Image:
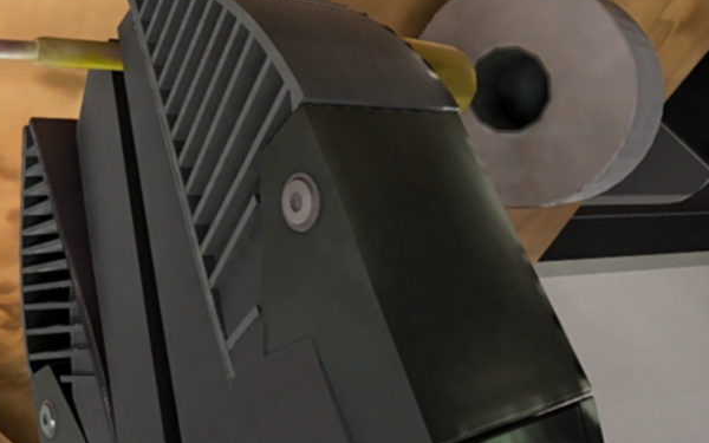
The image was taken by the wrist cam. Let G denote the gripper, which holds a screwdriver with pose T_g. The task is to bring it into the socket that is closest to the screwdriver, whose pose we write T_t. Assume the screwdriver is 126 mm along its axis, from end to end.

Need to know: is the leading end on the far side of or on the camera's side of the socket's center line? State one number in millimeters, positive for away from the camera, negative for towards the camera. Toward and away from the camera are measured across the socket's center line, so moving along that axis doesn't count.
4.4
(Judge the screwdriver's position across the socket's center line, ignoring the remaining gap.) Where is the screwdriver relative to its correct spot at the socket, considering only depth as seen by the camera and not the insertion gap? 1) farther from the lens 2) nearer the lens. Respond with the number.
1
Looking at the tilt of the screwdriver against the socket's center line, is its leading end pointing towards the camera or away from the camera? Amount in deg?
Towards, 7°
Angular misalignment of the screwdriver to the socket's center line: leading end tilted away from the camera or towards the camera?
Towards
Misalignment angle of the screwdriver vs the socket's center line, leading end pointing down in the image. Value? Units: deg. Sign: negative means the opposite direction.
-1
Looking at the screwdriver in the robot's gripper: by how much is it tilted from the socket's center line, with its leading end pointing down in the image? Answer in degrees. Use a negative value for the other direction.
-1
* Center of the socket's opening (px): [507, 89]
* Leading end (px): [447, 82]
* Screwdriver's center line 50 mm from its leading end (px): [294, 70]
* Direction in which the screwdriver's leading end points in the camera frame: [0.79, 0.05, 0.61]
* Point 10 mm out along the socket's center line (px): [489, 87]
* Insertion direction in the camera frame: [0.71, 0.07, 0.70]
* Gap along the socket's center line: 22.7 mm
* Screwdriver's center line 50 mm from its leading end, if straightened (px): [317, 67]
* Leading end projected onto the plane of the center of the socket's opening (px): [490, 88]
